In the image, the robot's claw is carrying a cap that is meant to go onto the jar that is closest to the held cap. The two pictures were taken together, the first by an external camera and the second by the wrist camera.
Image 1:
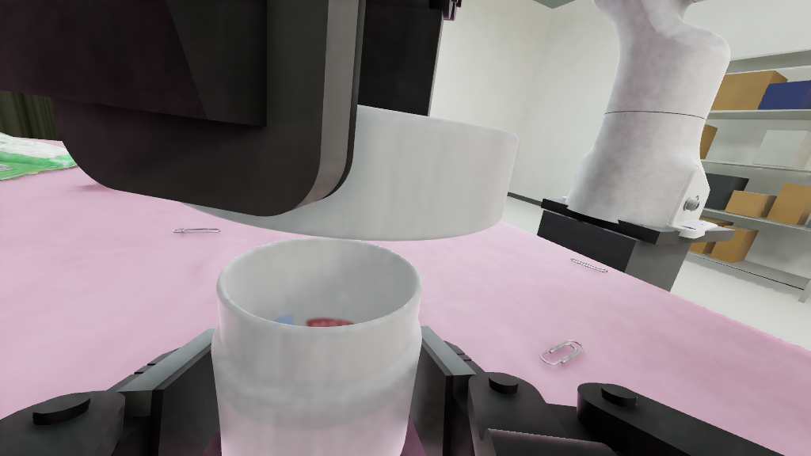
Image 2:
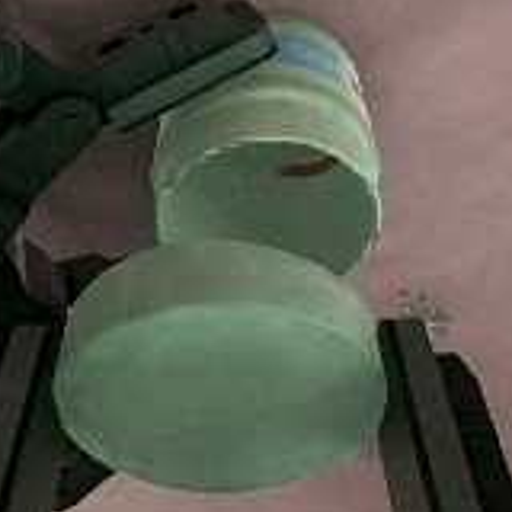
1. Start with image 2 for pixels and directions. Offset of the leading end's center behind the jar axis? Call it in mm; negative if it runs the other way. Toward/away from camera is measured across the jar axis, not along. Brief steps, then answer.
Image 2: leading end at x=221, y=342, jar at x=266, y=226
Image 1: leading end at x=350, y=190, jar at x=327, y=269
Let g be the gap along the axis, d the offset away from image 2's camera, and s the offset to the right in image 2
s ≈ -8.5 mm
In image 2 it looks 20.1 mm out along the axis: 0.7 g + 0.71 d + 0.03 s = 20.1
In image 1 it looks 14.6 mm out along the axis: 0.9 g - 0.17 d + 0.41 s = 14.6
Solving: g = 21.5 mm, d = 7.5 mm
Answer: +7.5

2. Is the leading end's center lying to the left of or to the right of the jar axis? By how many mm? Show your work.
Leading end at x=221, y=342, jar at x=266, y=226
Gap along the axis ≈ 21.5 mm
Pushed straight on, it lands at x=224, y=252
Its miss has a component of 41.9 px to the left
Scale that way ≈ 4.92 px/mm
Offset = 41.9 / 4.92 = 8.5 mm
Answer: left, 8.5 mm

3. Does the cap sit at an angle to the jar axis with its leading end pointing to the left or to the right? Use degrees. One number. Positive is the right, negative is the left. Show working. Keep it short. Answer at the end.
Leading end at x=221, y=342
10 mm back along its center line: x=219, y=394
If it were straight, that would be at x=219, y=394
The difference has a component of 0.5 px to the right
At about 6.0 px/mm, that's 0.5 / 6.0 = 0.1 mm
Its rear end leans asin(0.1 / 10) = 1° that way, so its leading end points to the left
Answer: -1

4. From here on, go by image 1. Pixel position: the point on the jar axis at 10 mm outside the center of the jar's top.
x=329, y=229

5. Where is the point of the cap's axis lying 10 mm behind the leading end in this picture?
x=355, y=134

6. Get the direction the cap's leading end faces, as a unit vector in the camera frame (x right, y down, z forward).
[-0.14, 0.95, 0.28]

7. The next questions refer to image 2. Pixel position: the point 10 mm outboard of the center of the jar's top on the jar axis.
x=267, y=264

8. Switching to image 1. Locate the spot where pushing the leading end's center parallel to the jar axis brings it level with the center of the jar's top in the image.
x=343, y=292
